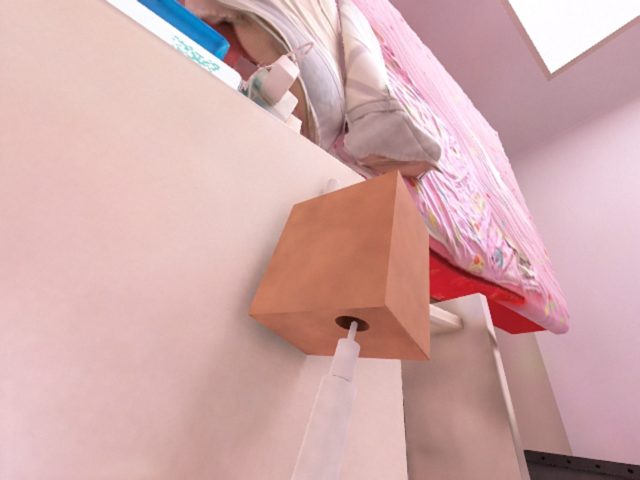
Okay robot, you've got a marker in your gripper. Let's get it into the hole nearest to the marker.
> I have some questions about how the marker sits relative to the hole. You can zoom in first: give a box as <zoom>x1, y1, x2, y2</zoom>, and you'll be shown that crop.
<zoom>290, 270, 450, 430</zoom>
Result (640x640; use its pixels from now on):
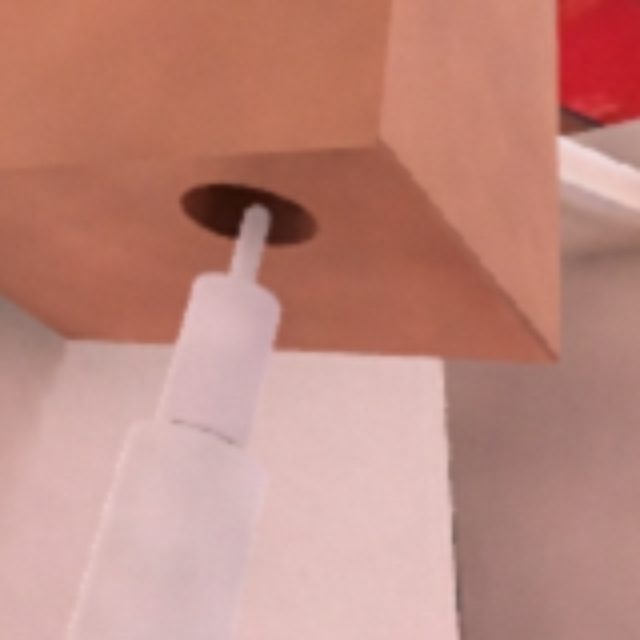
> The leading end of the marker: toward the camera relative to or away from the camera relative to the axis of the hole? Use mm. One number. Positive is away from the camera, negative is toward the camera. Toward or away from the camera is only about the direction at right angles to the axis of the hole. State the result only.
-4.9
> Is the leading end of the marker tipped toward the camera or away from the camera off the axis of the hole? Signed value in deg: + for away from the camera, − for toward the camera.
4.7
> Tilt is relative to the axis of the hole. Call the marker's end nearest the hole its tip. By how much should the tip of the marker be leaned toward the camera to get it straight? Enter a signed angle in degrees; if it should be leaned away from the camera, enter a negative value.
4.7°
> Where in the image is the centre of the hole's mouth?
(248, 216)
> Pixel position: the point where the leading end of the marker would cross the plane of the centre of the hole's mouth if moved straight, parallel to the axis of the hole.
(262, 189)
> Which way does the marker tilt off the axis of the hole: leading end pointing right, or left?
Right
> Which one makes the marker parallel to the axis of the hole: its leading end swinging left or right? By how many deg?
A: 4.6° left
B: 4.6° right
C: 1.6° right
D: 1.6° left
A
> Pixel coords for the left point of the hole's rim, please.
(179, 201)
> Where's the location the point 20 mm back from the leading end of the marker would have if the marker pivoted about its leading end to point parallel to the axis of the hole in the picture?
(203, 548)
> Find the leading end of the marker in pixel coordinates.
(260, 207)
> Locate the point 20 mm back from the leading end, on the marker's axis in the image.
(176, 532)
